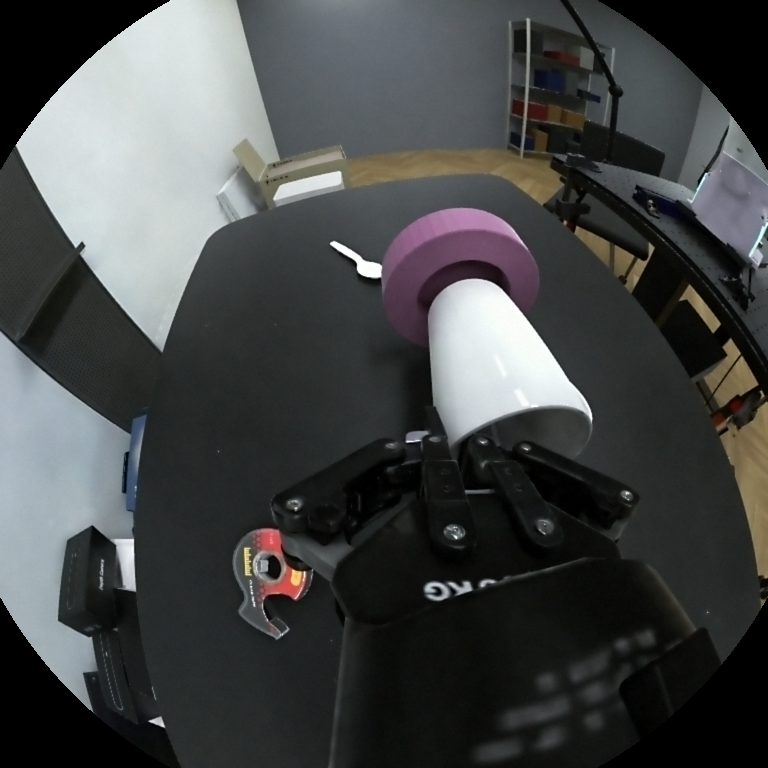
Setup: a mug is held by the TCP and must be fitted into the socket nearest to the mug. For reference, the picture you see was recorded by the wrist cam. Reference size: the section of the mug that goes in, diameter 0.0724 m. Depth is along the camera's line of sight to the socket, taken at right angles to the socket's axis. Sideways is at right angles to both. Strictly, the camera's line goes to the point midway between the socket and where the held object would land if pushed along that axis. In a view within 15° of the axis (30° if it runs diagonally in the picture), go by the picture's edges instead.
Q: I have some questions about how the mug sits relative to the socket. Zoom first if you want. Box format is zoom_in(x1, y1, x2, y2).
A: zoom_in(290, 170, 580, 460)
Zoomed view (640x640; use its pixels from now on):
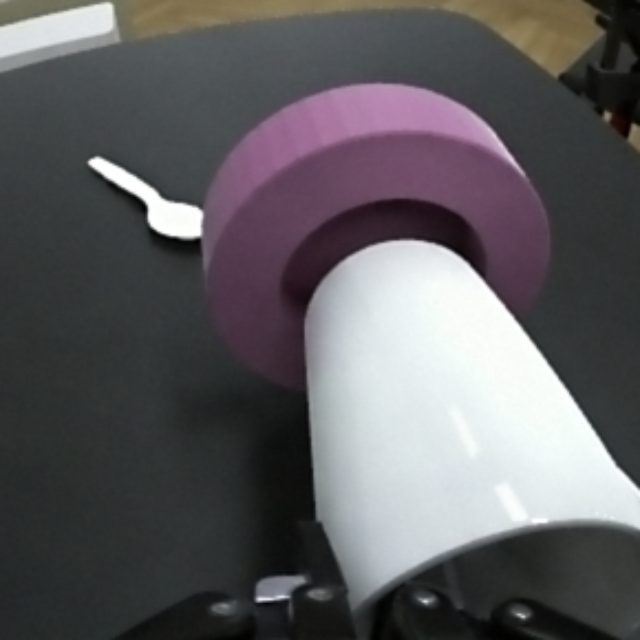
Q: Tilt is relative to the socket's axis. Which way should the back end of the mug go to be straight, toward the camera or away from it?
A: Away from the camera, by 12°.
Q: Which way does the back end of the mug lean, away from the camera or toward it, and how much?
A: Toward the camera, 12 degrees.
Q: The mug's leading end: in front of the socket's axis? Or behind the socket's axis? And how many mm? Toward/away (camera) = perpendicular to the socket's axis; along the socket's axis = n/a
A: Behind, 10 mm
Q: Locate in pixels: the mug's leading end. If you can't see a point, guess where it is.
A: [397, 322]
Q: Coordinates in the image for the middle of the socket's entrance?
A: [386, 286]
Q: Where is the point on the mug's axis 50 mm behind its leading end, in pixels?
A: [432, 413]
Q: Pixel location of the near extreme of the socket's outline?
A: [356, 206]
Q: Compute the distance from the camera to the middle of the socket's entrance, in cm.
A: 24.6 cm
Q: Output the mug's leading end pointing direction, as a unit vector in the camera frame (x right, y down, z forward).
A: [-0.01, -0.72, 0.69]
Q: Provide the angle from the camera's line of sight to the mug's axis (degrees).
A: 36°
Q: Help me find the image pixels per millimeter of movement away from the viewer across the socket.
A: 2.0
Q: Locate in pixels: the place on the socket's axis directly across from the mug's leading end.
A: [392, 303]
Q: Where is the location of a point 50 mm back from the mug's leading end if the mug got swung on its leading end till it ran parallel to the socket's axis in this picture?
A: [432, 435]
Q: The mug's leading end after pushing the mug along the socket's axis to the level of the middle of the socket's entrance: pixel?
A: [391, 305]
